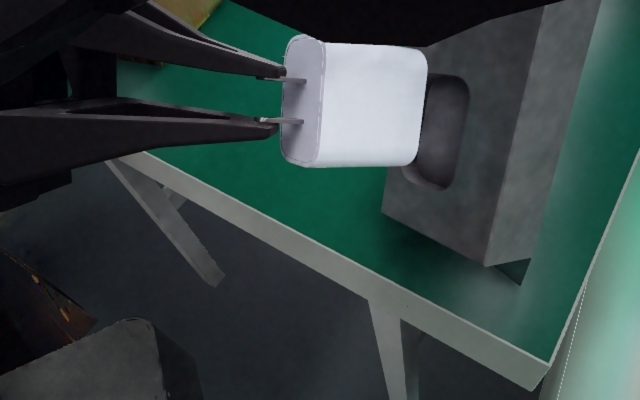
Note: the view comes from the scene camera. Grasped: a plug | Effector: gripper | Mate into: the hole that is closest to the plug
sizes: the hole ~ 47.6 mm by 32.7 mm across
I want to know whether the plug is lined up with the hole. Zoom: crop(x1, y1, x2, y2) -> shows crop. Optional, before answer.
crop(200, 0, 550, 350)
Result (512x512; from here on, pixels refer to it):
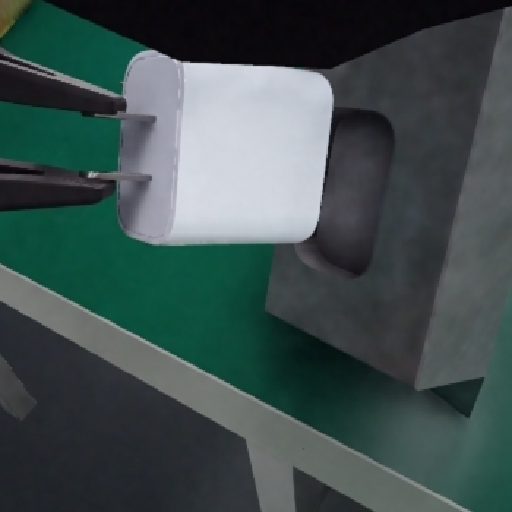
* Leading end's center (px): [290, 158]
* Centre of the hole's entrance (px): [339, 193]
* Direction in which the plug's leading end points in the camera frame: [0.84, -0.06, 0.54]
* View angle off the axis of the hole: 44°
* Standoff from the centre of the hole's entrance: 26 mm
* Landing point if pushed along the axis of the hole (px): [360, 163]
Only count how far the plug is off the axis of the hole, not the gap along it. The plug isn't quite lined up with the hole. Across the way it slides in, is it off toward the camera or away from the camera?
toward
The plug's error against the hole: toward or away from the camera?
Toward
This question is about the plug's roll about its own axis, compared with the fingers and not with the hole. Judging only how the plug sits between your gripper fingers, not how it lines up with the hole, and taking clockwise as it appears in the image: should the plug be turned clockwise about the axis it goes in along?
Yes
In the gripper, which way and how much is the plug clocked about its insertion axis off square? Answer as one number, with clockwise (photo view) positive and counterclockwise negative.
-6°
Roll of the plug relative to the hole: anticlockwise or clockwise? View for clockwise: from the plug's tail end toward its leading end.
Anticlockwise
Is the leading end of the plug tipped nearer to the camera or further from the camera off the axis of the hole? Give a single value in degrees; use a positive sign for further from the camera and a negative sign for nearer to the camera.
1
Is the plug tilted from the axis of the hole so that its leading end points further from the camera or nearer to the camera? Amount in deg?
Further, 1°
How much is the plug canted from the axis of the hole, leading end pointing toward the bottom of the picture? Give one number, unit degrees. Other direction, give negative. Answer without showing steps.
0
